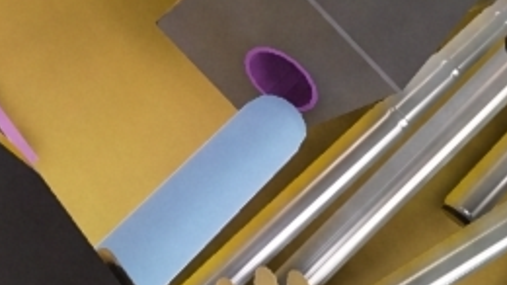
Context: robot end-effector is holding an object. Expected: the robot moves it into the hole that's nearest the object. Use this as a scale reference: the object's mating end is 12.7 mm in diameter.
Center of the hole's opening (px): [280, 79]
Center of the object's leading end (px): [281, 117]
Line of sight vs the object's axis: 54°
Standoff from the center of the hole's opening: 0.0051 m
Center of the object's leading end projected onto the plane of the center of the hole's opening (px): [297, 100]
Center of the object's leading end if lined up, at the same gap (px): [264, 96]
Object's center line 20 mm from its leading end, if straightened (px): [218, 187]
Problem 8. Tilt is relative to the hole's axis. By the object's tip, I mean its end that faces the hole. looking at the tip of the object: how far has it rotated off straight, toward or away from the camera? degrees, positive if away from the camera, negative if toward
+5°
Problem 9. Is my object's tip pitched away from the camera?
Yes.
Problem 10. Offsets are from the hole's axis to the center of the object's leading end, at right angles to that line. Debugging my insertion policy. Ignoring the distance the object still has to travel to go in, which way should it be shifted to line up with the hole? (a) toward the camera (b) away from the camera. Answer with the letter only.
a
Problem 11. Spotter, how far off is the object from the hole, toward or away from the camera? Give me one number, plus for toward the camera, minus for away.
-1.7 mm
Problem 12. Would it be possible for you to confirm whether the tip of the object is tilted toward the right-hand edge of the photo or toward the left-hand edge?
It is tilted toward the right-hand edge.
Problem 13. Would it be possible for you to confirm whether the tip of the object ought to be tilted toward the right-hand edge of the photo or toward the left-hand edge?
It ought to be tilted toward the left-hand edge.
